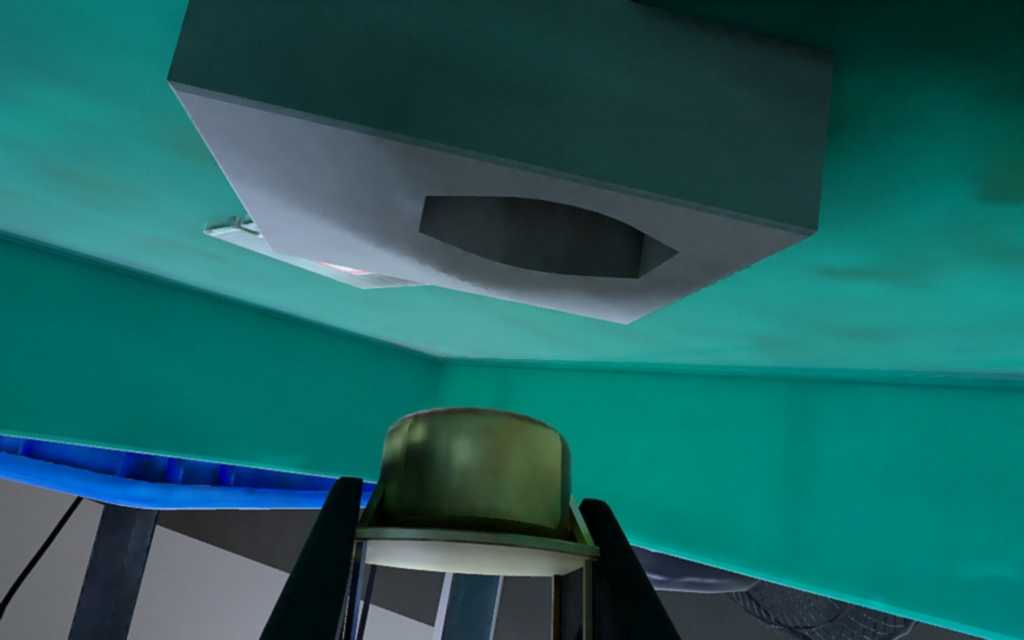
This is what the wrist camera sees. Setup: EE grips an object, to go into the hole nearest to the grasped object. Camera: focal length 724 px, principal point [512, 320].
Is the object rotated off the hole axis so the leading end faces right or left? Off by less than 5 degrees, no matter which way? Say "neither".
Left
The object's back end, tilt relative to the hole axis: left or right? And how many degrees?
Right, 6.3 degrees
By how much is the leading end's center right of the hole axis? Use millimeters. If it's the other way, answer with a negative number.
-4.1
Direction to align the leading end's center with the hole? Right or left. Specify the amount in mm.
Right, 4.1 mm
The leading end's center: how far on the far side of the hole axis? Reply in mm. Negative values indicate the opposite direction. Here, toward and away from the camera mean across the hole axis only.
17.9
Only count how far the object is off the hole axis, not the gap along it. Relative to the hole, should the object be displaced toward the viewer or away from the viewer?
Toward the viewer
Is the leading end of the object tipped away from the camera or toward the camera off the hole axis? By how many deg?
Away, 15.7 degrees
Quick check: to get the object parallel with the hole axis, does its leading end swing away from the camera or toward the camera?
Toward
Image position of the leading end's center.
[477, 431]
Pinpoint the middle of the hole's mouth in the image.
[542, 241]
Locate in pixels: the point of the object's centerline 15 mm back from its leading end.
[469, 540]
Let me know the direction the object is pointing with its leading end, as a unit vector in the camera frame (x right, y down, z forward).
[0.04, -0.89, 0.45]
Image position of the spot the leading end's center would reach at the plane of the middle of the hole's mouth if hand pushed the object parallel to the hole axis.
[505, 272]
